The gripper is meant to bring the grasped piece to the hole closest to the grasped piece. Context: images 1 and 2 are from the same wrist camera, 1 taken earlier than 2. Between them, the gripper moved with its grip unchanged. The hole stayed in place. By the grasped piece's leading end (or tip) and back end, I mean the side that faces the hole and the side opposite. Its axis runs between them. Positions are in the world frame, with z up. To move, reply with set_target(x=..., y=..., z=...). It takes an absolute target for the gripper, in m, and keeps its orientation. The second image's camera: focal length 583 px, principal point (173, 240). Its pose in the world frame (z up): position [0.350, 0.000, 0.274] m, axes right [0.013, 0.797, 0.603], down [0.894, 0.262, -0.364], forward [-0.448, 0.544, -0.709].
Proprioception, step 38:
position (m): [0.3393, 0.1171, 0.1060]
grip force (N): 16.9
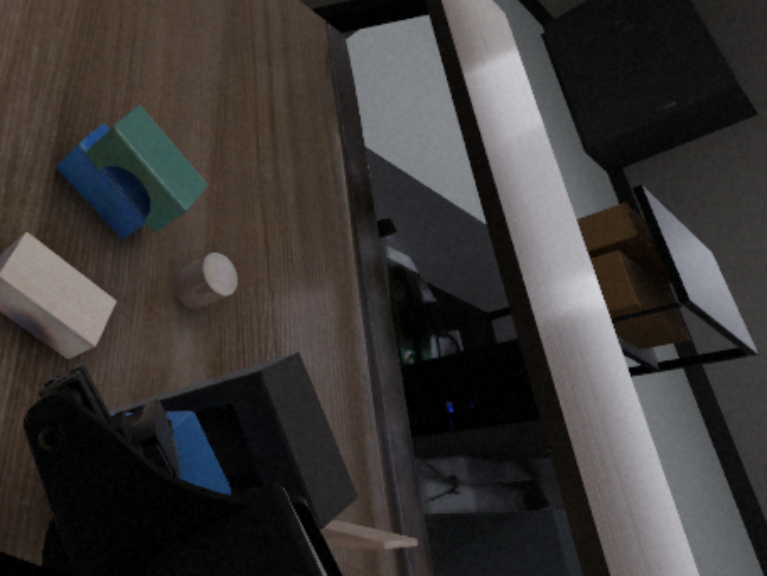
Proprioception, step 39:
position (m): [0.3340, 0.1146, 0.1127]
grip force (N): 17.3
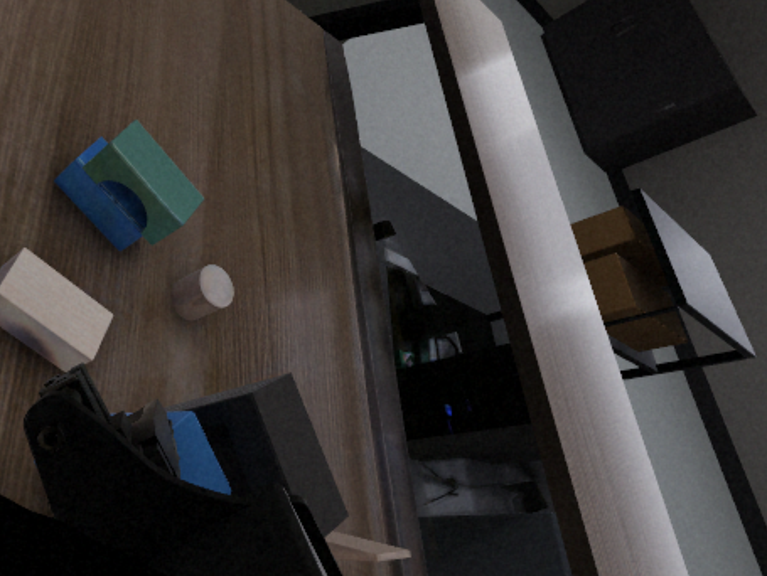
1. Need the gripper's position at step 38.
[0.3393, 0.1171, 0.1060]

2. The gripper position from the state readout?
[0.3340, 0.1146, 0.1127]
